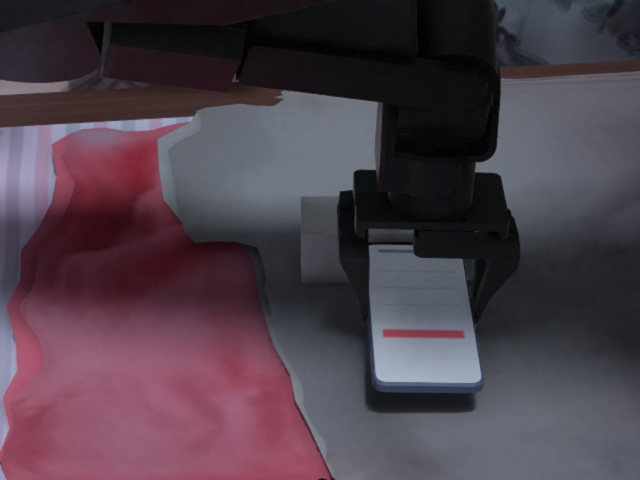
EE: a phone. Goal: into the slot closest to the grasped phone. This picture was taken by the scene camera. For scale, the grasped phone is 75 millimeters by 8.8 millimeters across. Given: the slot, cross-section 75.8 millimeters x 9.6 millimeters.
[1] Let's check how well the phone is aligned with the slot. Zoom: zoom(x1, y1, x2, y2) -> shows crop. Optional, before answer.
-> zoom(310, 170, 530, 390)
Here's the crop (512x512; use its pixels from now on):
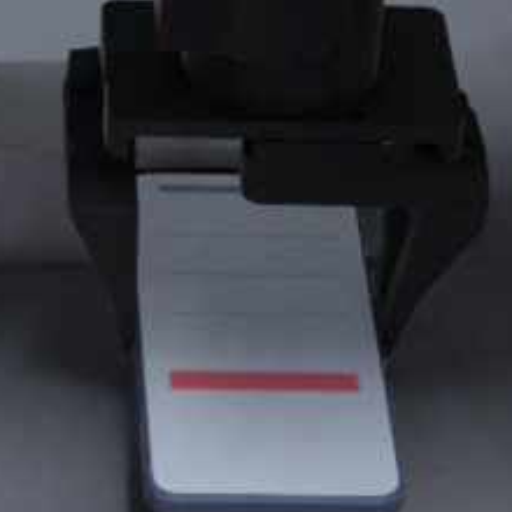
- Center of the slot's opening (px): (233, 180)
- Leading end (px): (238, 182)
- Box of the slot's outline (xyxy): [115, 167, 351, 194]
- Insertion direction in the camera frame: [-0.02, -0.55, 0.83]
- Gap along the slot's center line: 5.4 mm
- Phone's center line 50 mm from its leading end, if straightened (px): (248, 272)
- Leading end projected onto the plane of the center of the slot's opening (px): (237, 173)
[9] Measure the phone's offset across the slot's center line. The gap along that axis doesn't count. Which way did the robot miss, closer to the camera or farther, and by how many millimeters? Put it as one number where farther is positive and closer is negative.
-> -2.7 mm
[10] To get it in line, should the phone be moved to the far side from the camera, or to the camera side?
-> To the far side from the camera, 2.7 mm.
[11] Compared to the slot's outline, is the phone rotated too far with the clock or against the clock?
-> with
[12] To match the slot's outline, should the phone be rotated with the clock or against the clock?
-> against
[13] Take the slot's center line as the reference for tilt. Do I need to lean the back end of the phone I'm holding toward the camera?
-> Yes.
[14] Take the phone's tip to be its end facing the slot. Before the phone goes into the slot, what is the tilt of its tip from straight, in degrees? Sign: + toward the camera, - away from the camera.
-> +2°
